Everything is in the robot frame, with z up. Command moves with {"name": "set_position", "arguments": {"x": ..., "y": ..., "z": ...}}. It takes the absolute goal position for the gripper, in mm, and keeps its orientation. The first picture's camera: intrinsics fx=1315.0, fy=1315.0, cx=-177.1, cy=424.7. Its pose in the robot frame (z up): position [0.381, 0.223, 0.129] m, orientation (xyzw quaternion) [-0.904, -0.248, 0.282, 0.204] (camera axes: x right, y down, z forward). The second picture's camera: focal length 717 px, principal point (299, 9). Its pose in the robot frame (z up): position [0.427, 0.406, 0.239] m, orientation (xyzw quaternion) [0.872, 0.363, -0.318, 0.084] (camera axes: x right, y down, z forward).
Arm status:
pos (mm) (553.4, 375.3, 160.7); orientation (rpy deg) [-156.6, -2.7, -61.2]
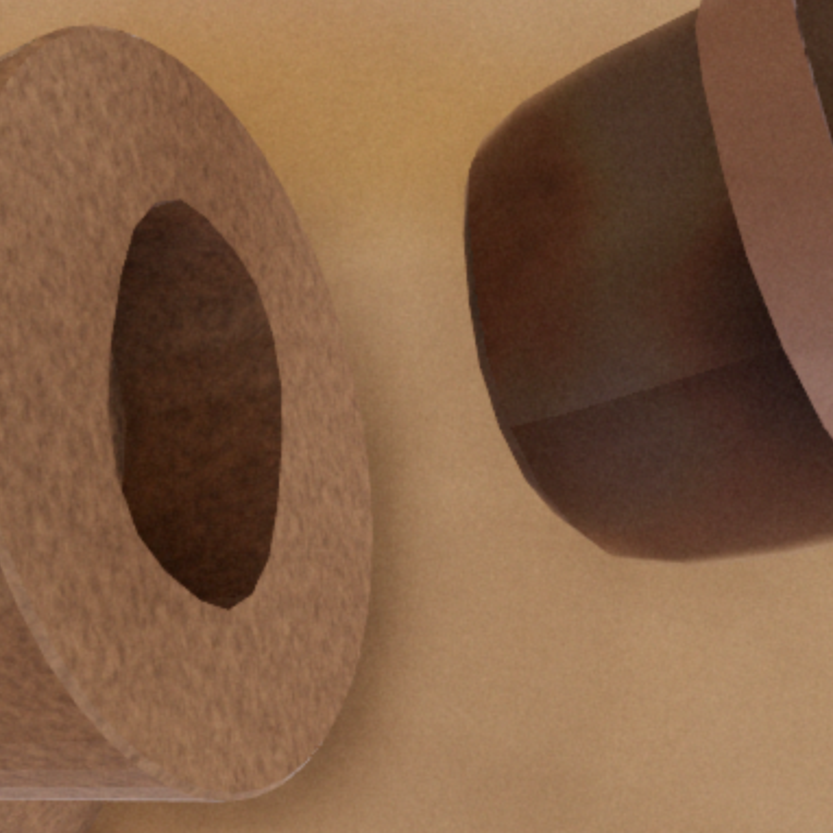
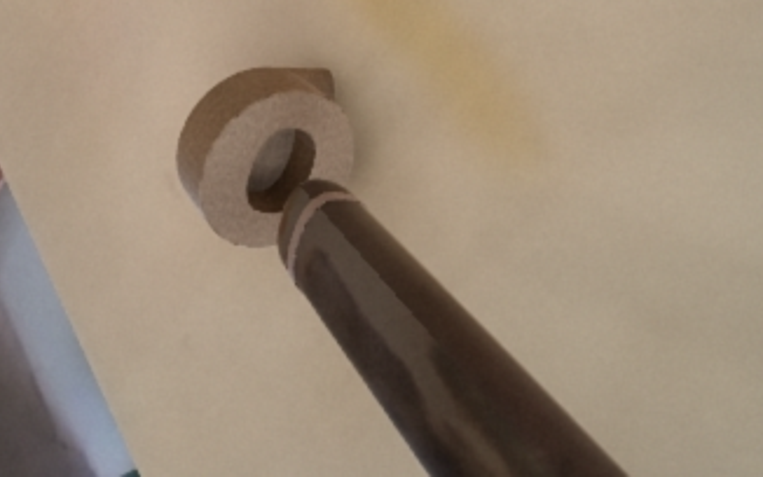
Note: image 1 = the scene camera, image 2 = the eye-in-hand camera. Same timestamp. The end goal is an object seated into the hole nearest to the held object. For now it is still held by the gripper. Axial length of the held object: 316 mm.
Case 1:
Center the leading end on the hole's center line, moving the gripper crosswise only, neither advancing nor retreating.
{"name": "set_position", "arguments": {"x": 552.7, "y": 379.0, "z": 158.3}}

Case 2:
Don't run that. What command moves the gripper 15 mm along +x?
{"name": "set_position", "arguments": {"x": 568.4, "y": 375.3, "z": 160.7}}
